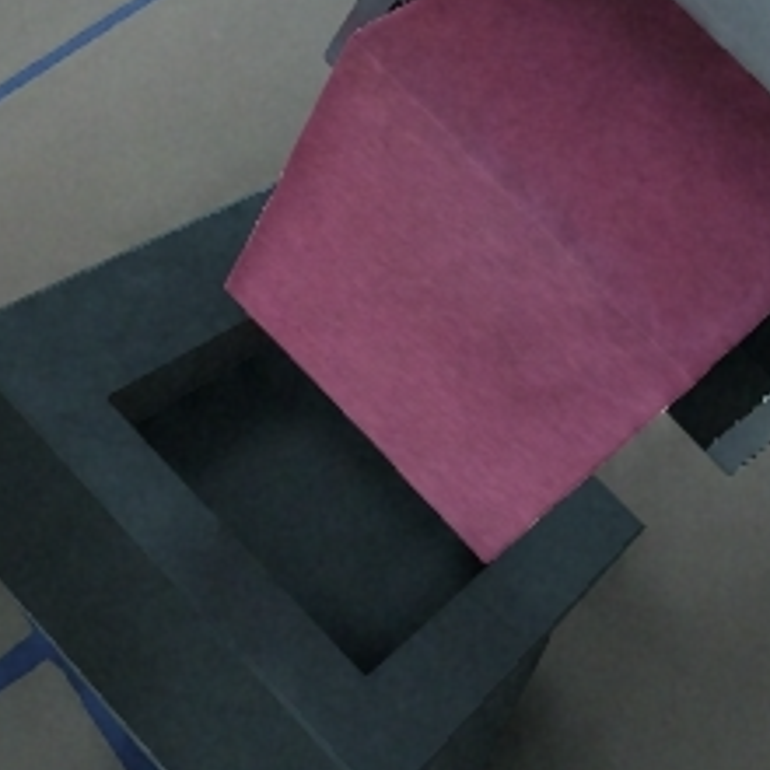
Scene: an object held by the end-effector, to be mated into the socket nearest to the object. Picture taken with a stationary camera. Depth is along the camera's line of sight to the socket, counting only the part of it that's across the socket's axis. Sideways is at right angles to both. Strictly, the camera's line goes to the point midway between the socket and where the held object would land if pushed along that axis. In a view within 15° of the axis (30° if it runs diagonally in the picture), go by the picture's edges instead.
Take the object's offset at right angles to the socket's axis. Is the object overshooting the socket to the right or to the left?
right

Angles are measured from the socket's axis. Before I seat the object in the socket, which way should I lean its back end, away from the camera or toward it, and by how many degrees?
Away from the camera, by 13 degrees.

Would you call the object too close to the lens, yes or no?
No
